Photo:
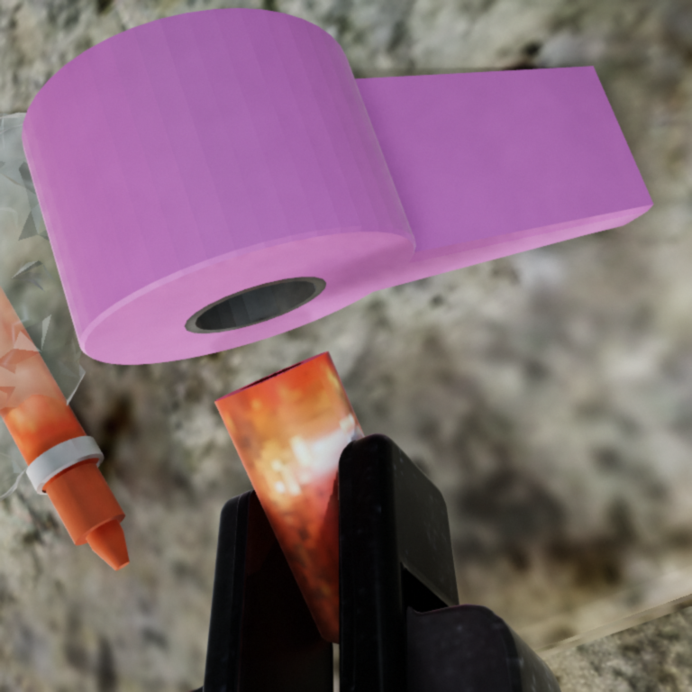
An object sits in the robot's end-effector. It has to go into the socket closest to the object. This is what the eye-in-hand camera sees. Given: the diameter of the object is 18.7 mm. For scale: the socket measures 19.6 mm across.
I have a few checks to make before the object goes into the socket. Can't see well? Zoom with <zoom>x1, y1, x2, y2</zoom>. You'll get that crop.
<zoom>90, 290, 470, 670</zoom>
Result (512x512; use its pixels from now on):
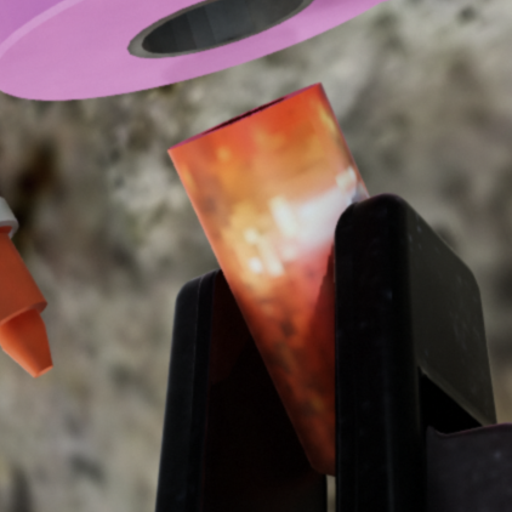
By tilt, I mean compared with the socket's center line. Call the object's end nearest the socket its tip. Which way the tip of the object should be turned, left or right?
It should be turned to the right.
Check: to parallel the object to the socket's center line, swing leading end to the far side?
Yes
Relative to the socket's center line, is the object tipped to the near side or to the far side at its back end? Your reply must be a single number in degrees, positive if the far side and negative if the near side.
10
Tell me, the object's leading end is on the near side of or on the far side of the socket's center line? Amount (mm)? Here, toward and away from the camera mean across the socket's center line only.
Near side, 1.6 mm
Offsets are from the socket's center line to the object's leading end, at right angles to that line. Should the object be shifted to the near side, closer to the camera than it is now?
No
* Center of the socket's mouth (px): (224, 22)
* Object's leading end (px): (244, 115)
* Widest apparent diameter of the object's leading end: 168 px
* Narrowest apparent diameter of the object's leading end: 6 px
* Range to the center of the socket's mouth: 10.8 cm
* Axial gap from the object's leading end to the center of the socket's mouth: 11.4 mm
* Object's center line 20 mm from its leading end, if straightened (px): (301, 287)
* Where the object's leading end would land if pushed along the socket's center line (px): (214, 22)
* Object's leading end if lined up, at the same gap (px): (254, 114)
